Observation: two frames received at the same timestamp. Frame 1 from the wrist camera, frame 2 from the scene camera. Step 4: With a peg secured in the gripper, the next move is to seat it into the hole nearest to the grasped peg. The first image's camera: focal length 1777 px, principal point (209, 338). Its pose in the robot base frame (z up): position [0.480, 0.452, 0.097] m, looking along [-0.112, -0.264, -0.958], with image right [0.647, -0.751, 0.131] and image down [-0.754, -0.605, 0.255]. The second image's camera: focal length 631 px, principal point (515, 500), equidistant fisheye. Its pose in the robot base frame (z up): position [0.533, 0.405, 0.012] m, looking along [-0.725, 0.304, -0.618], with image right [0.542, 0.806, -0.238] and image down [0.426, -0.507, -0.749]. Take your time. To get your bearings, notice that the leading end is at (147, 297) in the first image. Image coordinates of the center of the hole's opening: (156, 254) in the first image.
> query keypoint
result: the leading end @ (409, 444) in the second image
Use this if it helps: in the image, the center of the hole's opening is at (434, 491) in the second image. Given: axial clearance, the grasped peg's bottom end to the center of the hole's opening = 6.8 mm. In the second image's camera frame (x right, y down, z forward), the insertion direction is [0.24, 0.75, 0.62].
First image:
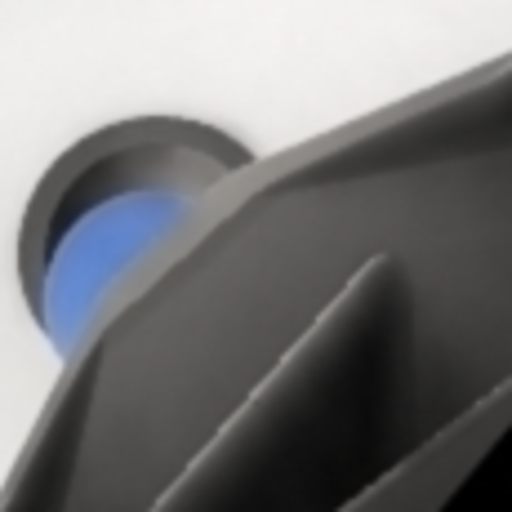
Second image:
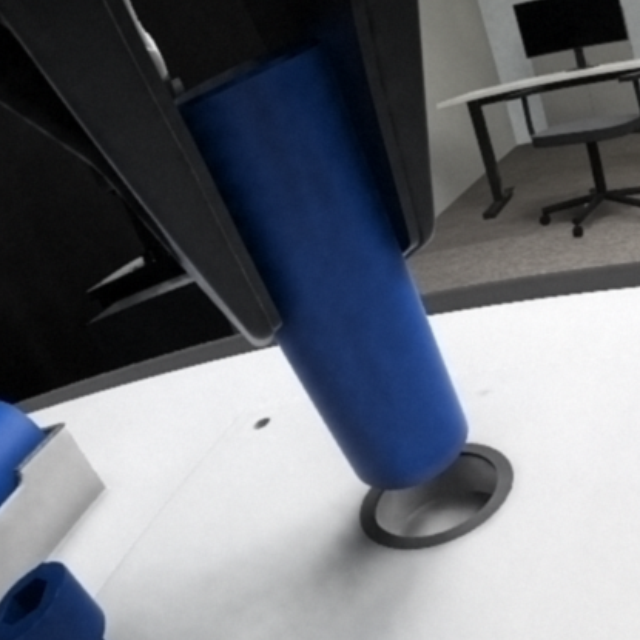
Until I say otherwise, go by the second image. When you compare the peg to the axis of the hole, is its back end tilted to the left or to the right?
Left

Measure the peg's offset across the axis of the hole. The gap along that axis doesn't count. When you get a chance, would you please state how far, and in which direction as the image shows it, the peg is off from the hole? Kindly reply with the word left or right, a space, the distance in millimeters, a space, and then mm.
left 0.6 mm

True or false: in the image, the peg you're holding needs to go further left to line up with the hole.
False

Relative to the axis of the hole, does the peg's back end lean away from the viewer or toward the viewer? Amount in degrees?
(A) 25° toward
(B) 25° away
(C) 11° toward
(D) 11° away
C

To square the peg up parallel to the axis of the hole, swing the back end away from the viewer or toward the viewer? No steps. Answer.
Away

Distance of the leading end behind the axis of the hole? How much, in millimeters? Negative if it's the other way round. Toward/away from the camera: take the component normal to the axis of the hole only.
+2.2

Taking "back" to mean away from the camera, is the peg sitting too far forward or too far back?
too far back
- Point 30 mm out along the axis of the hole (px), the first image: (207, 358)
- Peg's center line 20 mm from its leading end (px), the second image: (349, 320)
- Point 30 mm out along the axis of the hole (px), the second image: (350, 281)
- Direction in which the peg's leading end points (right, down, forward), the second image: [0.22, 0.61, 0.76]
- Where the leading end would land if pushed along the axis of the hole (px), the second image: (426, 484)
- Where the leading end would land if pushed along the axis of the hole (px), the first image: (138, 276)

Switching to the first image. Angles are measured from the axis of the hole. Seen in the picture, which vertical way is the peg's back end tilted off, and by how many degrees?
Up, 4°
